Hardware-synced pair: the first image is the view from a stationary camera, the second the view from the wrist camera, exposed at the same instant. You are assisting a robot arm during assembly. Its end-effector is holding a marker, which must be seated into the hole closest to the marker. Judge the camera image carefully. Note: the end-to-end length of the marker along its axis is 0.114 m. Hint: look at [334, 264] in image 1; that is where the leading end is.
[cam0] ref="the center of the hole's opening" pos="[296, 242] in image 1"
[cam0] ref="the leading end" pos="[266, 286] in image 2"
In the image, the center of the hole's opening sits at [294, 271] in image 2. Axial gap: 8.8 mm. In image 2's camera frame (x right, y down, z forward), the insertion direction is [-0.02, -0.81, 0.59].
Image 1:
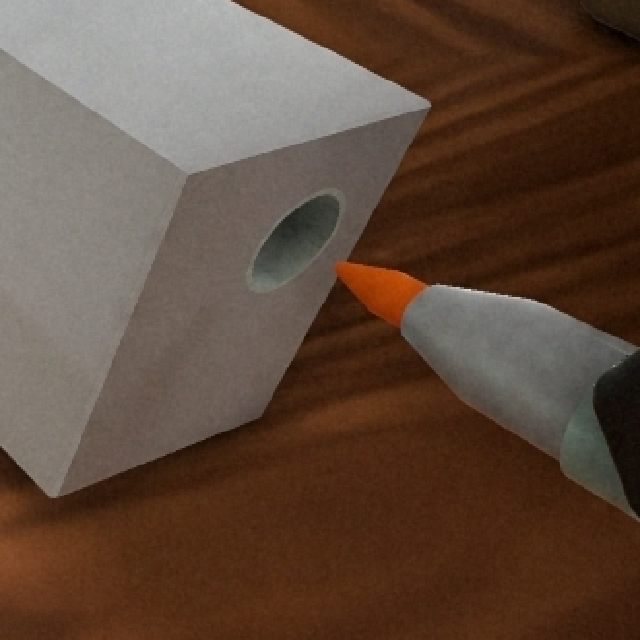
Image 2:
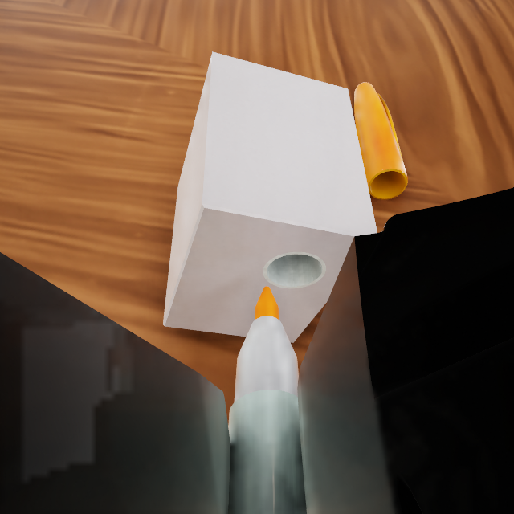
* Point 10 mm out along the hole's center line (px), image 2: [297, 312]
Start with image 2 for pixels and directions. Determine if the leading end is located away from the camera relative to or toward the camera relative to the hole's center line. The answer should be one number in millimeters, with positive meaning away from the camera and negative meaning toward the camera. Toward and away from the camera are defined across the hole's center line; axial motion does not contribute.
-8
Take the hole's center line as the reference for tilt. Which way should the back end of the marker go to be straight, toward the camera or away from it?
Away from the camera, by 10°.
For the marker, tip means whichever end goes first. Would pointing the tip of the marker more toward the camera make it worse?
No
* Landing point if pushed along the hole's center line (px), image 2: [265, 249]
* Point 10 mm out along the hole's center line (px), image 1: [377, 295]
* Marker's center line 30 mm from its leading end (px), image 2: [266, 439]
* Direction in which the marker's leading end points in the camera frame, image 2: [0.02, -0.70, 0.72]
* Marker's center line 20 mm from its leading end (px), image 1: [540, 374]
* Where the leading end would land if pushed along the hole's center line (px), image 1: [262, 216]
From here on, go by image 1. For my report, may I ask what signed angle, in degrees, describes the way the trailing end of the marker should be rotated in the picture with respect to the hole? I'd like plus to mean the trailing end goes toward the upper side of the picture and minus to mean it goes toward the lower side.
-5°
